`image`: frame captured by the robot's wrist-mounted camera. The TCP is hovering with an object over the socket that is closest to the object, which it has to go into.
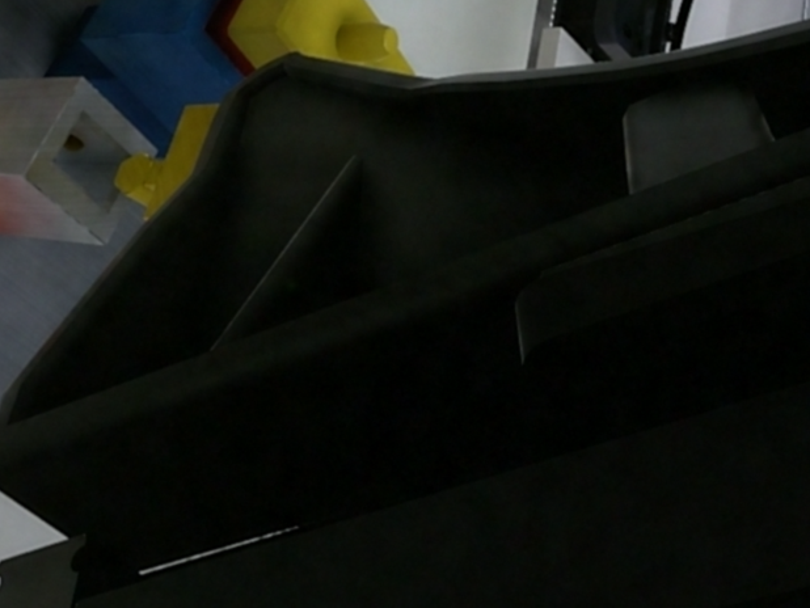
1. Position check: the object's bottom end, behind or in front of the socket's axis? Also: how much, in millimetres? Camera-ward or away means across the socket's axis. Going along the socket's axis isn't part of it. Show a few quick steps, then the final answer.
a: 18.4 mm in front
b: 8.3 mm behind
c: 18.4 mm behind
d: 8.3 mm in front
Leading end at [142, 186], socket at [95, 162]
Gap along the axis ≈ 3.3 mm
Pushed straight in, it lands at [130, 185]
Its miss has a component of 36.0 px away from the viewer
Scale that way ≈ 4.36 px/mm
Offset = 36.0 / 4.36 = 8.3 mm
Final answer: b
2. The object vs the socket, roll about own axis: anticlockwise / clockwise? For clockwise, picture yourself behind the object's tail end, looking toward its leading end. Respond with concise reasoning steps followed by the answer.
Across its leading end, its midline runs from [137, 199] to [147, 172]
Matched to the socket, that would run from [135, 198] to [149, 173]
So it's rolled about 11° anticlockwise
Final answer: anticlockwise
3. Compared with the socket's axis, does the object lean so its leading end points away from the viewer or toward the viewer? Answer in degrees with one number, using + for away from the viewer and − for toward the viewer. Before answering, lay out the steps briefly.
Leading end at [142, 186]
10 mm back along its center line: [177, 187]
If it were straight, that would be at [182, 188]
The difference has a component of 4.8 px toward the viewer
At about 4.19 px/mm, that's 4.8 / 4.19 = 1.1 mm
Its tail end leans asin(1.1 / 10) = 6° that way, so its leading end points away from the viewer
Final answer: 6
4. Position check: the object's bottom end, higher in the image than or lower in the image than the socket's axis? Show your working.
Leading end at [142, 186], socket at [95, 162]
Gap along the axis ≈ 3.3 mm
Pushed straight in, it lands at [130, 185]
Its miss has a component of 21.1 px toward the bottom of the picture
Scale that way ≈ 5.63 px/mm
Offset = 21.1 / 5.63 = 3.7 mm
Final answer: lower
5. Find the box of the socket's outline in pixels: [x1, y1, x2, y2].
[53, 113, 134, 210]
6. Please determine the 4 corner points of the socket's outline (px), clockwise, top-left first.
[82, 113], [134, 161], [107, 210], [53, 162]
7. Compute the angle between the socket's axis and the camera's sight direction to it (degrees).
40°
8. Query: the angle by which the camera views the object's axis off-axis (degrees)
36°
